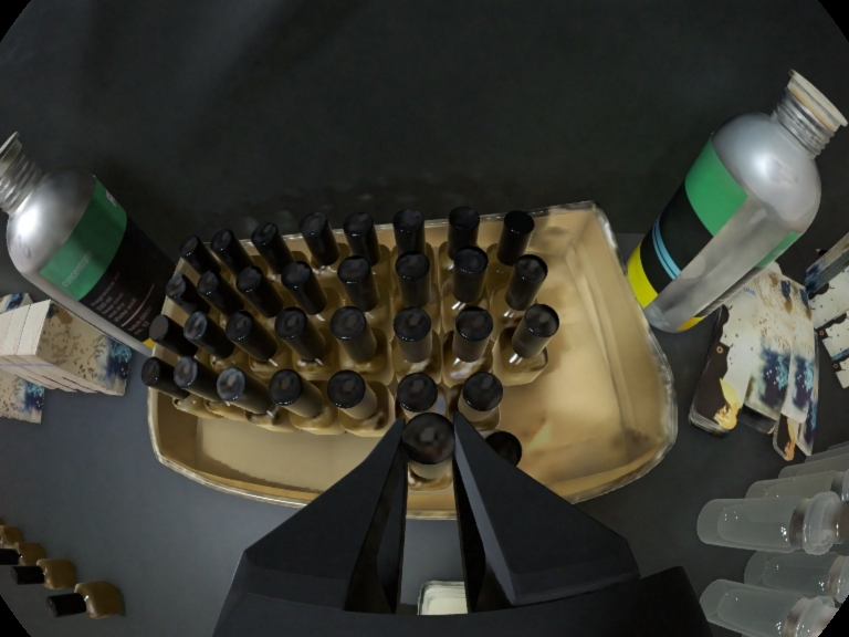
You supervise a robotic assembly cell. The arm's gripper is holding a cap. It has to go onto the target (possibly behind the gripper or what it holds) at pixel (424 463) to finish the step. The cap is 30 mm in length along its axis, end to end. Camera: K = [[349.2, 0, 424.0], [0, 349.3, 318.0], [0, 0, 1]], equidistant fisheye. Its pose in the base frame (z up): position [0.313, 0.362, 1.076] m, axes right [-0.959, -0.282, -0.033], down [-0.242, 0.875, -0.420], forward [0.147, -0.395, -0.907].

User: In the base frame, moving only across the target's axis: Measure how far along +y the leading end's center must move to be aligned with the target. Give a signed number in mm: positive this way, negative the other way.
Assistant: +2.6

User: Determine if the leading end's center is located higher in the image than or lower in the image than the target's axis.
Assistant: higher

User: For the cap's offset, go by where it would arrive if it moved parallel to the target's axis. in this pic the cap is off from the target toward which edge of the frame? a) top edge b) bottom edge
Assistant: a

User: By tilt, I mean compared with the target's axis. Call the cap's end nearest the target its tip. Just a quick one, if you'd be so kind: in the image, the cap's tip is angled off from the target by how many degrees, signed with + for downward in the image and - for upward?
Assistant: +10°

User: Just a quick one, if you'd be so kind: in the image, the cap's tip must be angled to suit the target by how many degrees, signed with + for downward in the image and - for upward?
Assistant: -10°

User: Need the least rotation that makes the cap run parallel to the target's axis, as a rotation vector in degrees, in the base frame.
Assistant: [-9, -2, 0]

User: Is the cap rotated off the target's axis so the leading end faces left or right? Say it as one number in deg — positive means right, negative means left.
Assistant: -1

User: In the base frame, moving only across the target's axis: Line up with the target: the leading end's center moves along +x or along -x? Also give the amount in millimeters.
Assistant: +x, 1.4 mm

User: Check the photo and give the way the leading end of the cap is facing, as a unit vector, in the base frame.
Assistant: [-0.04, 0.16, -0.99]
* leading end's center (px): (430, 457)
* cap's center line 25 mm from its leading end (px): (429, 441)
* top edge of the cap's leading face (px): (430, 437)
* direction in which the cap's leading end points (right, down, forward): [0.02, 0.56, 0.83]
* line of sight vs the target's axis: 2 degrees

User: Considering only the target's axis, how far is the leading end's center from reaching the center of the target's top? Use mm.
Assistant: Hard to tell from nearly end-on: roughly 0 to 13 mm. A side view would help.
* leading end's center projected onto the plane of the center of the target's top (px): (430, 458)
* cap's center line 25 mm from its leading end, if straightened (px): (428, 454)
